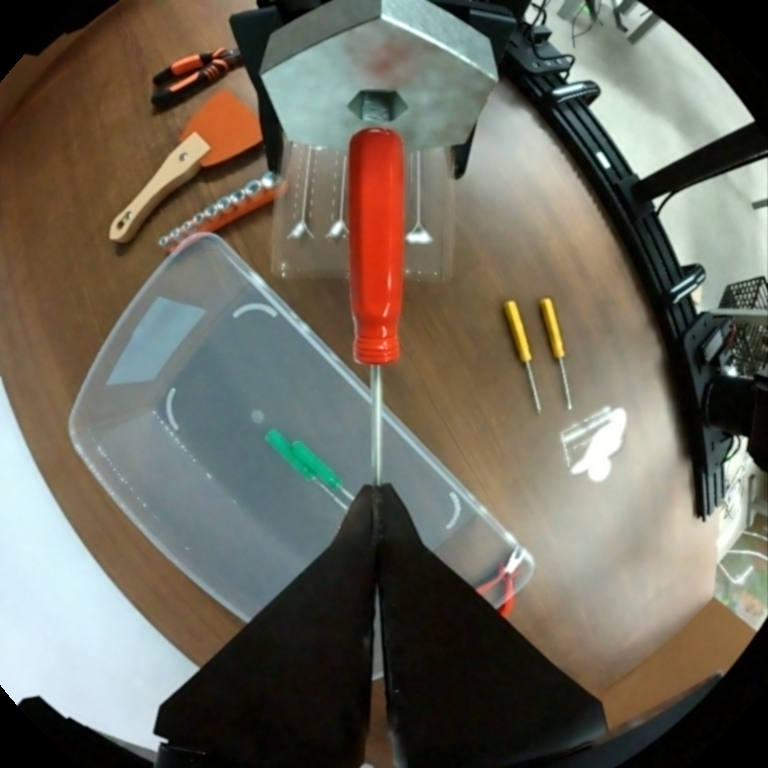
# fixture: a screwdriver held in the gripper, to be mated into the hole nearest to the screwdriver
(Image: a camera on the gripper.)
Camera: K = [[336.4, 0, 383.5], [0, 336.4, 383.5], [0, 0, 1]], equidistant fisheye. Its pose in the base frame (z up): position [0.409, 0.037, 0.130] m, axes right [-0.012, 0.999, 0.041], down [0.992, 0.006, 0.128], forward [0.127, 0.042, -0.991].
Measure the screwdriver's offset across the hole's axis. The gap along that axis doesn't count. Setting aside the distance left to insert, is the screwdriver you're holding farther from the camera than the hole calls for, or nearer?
Nearer

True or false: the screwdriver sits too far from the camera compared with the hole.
False

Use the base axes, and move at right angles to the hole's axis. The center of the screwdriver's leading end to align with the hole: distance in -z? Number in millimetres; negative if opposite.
3

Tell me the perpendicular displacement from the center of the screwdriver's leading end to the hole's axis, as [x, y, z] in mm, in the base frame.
[0.0, 0.2, -2.8]

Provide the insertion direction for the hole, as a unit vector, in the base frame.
[-1.00, 0.00, 0.00]

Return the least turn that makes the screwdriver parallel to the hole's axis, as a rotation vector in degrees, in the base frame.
[0, -13, -1]

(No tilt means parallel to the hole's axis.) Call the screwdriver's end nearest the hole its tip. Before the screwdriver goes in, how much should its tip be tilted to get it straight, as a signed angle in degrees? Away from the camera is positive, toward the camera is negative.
+13°
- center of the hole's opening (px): (377, 106)
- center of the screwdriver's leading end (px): (376, 131)
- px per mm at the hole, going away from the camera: 2.4
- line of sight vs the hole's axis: 50°
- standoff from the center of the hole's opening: 10 mm
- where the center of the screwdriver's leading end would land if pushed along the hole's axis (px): (377, 99)
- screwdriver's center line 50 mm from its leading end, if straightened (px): (372, 357)
